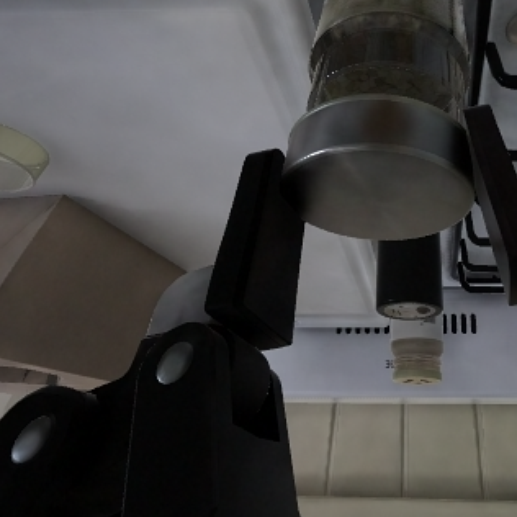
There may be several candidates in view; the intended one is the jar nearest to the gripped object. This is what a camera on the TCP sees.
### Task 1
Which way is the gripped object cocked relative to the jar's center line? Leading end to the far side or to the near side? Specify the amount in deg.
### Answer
Near side, 1 degree
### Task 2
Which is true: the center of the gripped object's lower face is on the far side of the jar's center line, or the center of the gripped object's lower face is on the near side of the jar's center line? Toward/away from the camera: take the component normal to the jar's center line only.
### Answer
Far side
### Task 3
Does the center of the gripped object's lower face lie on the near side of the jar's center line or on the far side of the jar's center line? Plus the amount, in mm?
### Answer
Far side, 8 mm
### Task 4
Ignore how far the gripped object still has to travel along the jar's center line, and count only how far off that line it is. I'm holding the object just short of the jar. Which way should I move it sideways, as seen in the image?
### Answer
Right.
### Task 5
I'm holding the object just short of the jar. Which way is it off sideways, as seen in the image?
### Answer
Left.
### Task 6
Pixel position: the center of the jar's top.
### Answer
(387, 121)
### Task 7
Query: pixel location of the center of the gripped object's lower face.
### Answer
(381, 153)
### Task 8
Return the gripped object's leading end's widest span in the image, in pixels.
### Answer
183 px
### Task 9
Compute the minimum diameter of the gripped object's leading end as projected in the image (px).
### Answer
105 px
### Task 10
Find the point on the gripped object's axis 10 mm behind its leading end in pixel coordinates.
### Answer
(378, 188)
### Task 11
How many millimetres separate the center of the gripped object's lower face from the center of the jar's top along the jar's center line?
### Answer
4 mm
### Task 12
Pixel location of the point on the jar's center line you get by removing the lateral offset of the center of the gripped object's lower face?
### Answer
(386, 133)
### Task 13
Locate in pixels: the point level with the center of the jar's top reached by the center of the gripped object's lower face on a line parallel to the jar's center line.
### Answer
(382, 141)
